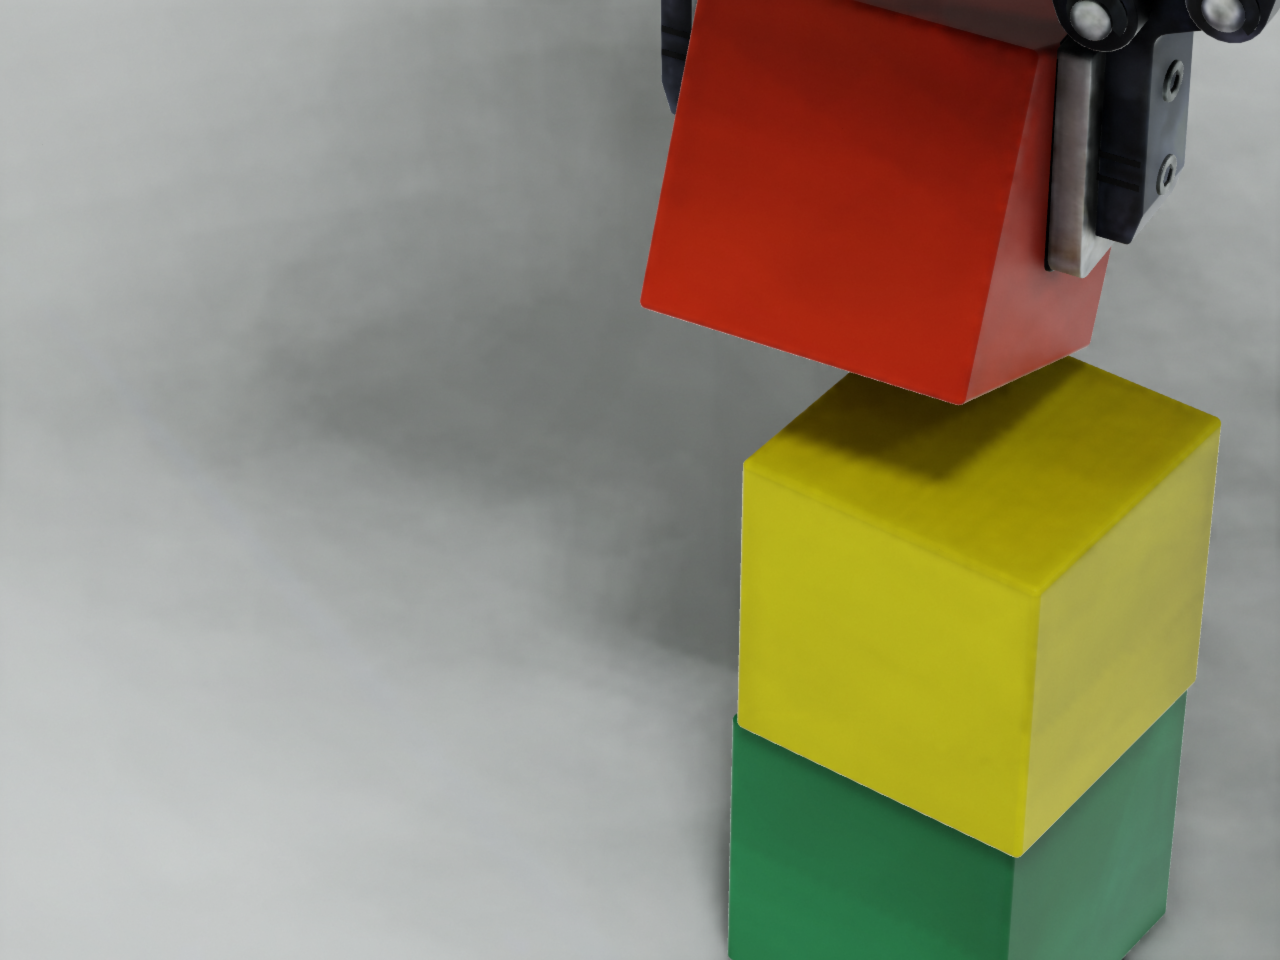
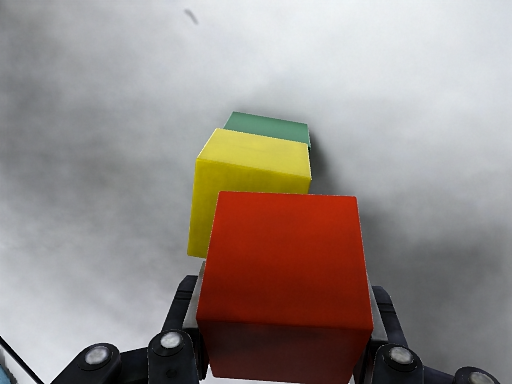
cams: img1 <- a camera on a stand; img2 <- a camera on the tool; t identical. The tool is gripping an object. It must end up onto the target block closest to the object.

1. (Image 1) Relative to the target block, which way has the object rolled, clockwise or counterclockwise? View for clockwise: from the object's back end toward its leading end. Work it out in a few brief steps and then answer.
Across its leading end, its midline runs from (711, 280) to (1028, 377)
Matched to the target block, that would run from (723, 277) to (1017, 381)
So it's rolled about 8° counterclockwise
Answer: counterclockwise

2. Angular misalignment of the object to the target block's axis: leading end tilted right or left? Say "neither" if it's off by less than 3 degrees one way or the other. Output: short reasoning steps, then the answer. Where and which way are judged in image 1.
Leading end at (867, 328)
30 mm back along its center line: (910, 122)
If it were straight, that would be at (875, 149)
The difference has a component of 33.0 px right
At about 7.3 px/mm, that's 33.0 / 7.3 = 4.5 mm
Its back end leans asin(4.5 / 30) = 9° that way, so its leading end points left
Answer: left

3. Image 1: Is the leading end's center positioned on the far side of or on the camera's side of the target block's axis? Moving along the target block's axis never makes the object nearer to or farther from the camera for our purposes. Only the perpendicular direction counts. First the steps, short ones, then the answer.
Image 1: leading end at (867, 328), target block at (983, 438)
Image 2: leading end at (284, 233), target block at (245, 219)
Let g be the gap along the axis, d the offset away from image 1's camera, and s the offset to the right in image 1
s ≈ -17.0 mm
In image 1 it looks 14.4 mm out along the axis: 0.8 g + 0.6 d + 0.01 s = 14.4
In image 2 it looks 16.7 mm across the axis (right is positive): 0.57 d - 0.82 s = 16.7
Solving: g = 14.6 mm, d = 4.8 mm
Answer: far side

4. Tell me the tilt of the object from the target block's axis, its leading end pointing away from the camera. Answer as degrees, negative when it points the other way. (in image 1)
-21

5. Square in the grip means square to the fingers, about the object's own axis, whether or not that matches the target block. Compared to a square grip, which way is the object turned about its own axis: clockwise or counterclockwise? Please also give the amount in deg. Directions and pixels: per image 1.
counterclockwise, 1 degree

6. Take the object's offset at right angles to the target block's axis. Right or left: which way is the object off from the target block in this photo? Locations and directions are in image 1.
It's off to the left.
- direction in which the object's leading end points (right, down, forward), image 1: [-0.18, 0.94, 0.29]
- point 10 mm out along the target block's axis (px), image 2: (242, 231)
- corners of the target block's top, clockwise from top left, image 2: (195, 157), (312, 178), (290, 274), (185, 256)
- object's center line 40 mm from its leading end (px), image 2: (281, 329)
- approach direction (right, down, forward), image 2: [0.08, -0.41, 0.91]
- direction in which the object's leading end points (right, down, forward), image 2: [0.07, -0.73, 0.68]
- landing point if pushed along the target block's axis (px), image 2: (285, 216)
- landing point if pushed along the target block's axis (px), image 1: (864, 412)

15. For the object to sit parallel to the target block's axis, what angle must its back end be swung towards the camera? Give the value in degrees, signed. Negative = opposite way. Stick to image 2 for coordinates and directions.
+23
